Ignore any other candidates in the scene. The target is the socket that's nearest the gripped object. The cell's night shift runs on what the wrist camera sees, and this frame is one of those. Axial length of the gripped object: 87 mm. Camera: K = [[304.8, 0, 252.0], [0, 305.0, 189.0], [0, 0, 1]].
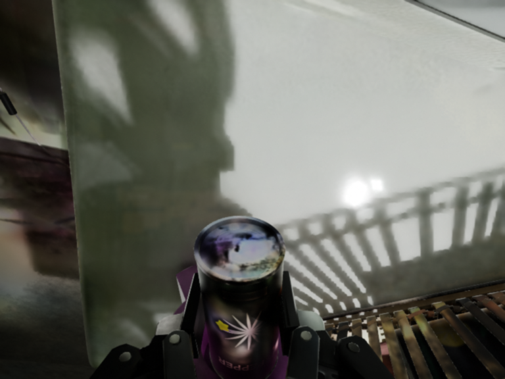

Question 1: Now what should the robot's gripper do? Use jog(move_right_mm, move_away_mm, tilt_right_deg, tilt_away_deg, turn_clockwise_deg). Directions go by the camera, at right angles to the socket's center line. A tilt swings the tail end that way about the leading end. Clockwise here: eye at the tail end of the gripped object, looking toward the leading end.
jog(-5.8, 7.2, 1, -4, 0)
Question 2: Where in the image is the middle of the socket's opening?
x=234, y=342
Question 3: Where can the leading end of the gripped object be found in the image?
x=243, y=349
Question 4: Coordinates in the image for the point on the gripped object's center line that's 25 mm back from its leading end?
x=242, y=325
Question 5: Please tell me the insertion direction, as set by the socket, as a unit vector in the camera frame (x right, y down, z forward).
[-0.01, 0.79, 0.61]
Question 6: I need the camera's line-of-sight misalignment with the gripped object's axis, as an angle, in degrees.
29
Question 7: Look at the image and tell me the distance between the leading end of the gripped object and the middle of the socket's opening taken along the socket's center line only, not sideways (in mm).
5.3
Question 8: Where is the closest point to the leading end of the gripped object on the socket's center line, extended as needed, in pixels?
x=234, y=337
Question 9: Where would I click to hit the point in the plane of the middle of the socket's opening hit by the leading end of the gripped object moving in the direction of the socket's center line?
x=243, y=353
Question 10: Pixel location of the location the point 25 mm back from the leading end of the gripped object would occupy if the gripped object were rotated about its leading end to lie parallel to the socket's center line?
x=243, y=328
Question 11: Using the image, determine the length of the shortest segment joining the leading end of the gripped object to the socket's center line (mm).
9.3
